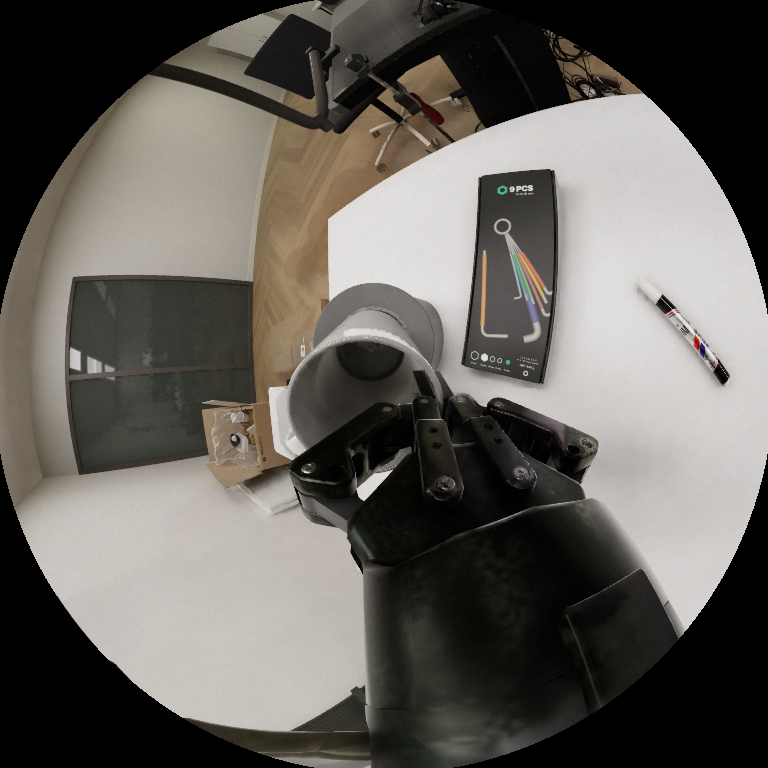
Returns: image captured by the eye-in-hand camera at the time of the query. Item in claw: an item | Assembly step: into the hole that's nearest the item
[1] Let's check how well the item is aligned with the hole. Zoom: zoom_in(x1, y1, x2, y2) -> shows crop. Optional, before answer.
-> zoom_in(310, 280, 460, 430)
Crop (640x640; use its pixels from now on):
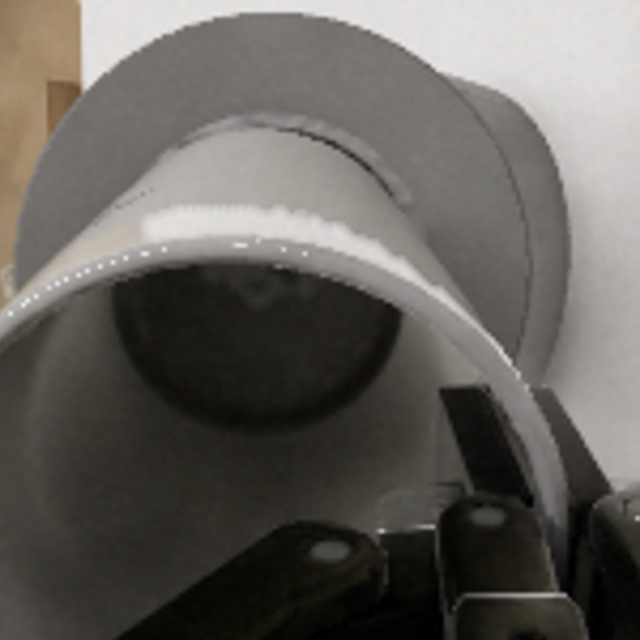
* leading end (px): (259, 283)
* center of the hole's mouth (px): (269, 273)
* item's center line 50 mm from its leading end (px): (251, 359)
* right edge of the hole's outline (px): (416, 274)
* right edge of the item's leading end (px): (415, 282)
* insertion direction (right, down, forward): [0.02, -0.22, 0.98]
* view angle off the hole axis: 5 degrees
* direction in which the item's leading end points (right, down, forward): [-0.02, -0.41, 0.91]
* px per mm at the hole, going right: 4.0
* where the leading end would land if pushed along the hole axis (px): (266, 274)
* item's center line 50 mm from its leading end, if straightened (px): (240, 305)

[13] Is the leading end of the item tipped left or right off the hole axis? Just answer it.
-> left

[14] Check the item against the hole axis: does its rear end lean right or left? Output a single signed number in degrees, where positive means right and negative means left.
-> 2

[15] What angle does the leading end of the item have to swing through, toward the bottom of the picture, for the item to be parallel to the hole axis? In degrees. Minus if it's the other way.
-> 12

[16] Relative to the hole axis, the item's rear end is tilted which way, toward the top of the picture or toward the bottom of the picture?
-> down
